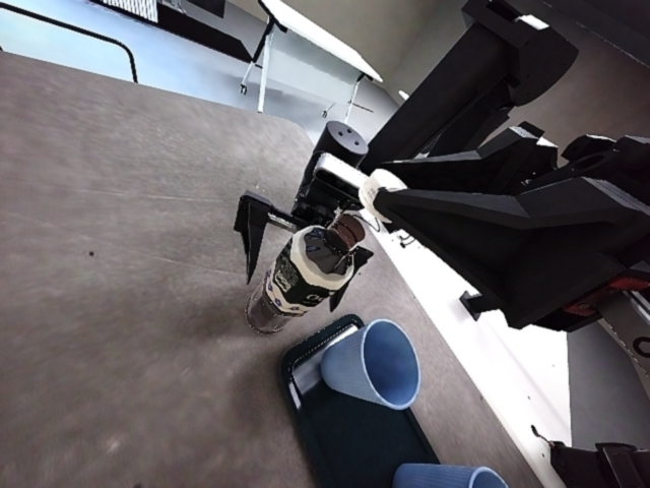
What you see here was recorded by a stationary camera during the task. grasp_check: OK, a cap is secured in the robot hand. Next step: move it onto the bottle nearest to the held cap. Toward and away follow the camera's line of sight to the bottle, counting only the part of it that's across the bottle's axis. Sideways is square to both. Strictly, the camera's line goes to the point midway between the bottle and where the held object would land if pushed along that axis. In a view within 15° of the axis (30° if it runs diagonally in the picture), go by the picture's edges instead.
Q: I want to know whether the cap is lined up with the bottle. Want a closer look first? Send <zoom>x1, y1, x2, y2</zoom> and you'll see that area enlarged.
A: <zoom>300, 160, 410, 270</zoom>
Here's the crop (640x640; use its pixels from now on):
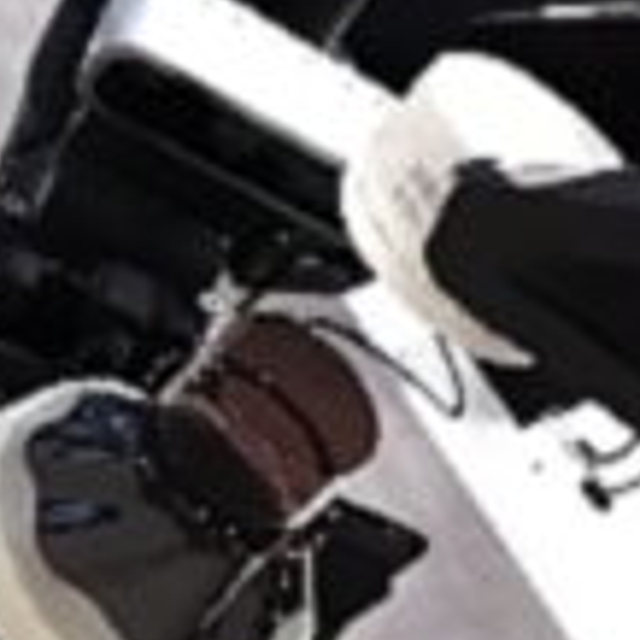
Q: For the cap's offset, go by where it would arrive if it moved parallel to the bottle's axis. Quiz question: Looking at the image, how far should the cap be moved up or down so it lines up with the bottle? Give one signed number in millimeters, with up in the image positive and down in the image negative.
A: +1 mm
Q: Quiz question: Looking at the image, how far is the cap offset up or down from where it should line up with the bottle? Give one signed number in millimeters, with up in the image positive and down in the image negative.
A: -1 mm
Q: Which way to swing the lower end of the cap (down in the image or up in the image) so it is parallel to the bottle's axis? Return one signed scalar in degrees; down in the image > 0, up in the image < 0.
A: -1
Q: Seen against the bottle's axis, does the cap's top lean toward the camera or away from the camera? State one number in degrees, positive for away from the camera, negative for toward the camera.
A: 1
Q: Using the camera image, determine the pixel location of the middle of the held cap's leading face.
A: (451, 256)
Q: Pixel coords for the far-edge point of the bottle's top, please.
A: (341, 350)
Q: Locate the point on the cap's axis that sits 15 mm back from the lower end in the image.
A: (551, 155)
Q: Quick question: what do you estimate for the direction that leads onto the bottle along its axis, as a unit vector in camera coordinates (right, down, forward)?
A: [-0.49, 0.52, 0.70]
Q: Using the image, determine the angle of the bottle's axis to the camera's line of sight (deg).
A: 54°
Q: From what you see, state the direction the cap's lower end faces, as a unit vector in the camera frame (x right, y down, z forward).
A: [-0.48, 0.54, 0.69]
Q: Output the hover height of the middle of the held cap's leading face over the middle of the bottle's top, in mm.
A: 25 mm
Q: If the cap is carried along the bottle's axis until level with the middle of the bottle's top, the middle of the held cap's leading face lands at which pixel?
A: (316, 390)
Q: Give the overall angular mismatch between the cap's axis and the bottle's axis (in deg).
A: 1°
